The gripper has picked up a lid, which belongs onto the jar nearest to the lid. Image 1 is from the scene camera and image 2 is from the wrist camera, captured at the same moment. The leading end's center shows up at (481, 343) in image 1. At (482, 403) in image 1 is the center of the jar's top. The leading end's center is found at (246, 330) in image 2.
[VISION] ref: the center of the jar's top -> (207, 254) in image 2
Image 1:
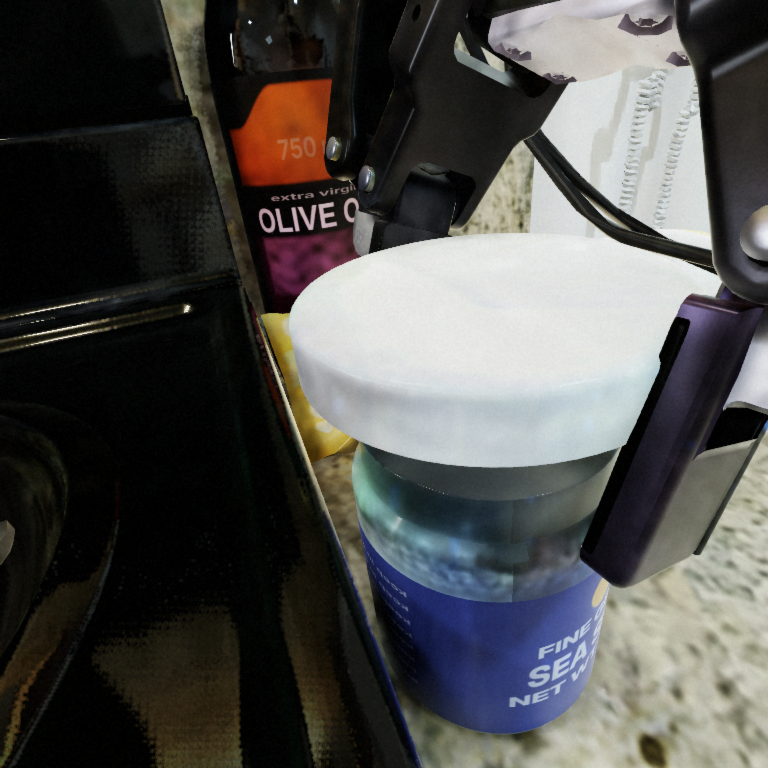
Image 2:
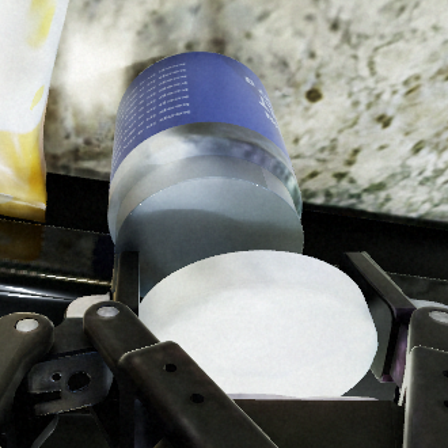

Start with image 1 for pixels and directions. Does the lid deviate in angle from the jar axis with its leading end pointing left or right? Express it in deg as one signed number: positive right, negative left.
0.7
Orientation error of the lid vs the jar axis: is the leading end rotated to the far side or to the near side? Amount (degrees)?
Far side, 0.8°
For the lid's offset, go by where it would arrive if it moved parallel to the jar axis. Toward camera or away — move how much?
13.3 mm away from the camera.
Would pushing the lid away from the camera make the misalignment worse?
No
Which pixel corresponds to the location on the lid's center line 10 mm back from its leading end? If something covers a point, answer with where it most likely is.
(481, 290)
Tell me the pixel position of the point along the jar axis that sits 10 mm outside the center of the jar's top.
(482, 365)
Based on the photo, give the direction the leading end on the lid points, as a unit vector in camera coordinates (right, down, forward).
[0.11, 0.85, 0.52]
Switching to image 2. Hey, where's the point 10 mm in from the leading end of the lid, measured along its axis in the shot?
(252, 360)
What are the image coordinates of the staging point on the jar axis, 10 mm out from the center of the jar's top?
(211, 278)
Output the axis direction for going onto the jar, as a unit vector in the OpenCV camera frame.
[0.03, -0.65, 0.76]
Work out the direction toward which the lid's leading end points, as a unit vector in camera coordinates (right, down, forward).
[0.03, -0.66, 0.75]
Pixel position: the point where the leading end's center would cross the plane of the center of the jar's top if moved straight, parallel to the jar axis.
(235, 274)
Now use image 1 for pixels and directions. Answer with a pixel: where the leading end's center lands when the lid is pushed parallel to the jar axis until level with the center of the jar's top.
(480, 439)
